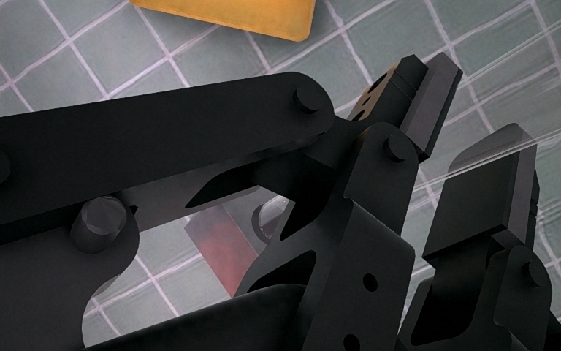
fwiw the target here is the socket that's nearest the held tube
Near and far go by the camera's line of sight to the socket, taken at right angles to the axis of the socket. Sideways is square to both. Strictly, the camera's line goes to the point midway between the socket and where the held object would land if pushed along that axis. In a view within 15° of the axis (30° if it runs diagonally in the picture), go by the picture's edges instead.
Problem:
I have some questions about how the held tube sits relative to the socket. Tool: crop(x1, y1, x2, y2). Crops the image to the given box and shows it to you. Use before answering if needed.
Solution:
crop(210, 190, 310, 290)
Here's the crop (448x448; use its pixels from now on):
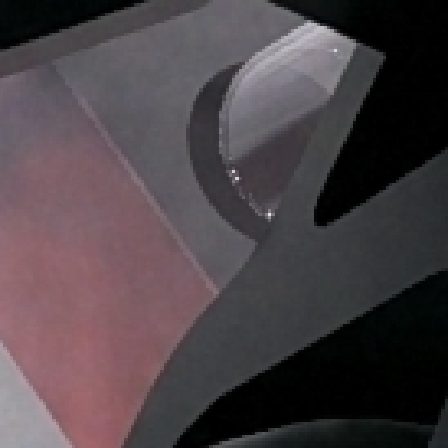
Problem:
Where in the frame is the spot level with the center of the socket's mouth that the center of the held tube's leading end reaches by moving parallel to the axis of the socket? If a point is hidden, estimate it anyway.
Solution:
[272, 166]
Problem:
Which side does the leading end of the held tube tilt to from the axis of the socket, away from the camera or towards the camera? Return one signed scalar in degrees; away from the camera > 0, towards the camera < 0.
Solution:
11.7
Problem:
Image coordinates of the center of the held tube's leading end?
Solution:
[311, 137]
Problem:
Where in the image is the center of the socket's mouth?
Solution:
[278, 153]
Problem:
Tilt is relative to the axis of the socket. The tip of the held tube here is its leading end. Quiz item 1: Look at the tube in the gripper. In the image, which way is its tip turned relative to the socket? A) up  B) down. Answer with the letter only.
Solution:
A
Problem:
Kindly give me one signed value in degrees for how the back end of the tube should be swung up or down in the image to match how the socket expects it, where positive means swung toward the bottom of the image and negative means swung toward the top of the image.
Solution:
-4.5°
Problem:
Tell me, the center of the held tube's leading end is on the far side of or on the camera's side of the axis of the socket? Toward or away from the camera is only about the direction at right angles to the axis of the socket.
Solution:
Camera's side
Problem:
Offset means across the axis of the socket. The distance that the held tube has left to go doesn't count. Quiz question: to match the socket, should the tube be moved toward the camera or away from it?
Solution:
Away from it
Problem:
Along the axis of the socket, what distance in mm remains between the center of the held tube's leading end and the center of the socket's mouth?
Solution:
8 mm
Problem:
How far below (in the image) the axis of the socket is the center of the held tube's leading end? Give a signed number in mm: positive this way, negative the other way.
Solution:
1
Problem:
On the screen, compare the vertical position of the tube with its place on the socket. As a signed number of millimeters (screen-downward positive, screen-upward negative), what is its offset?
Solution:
+1 mm
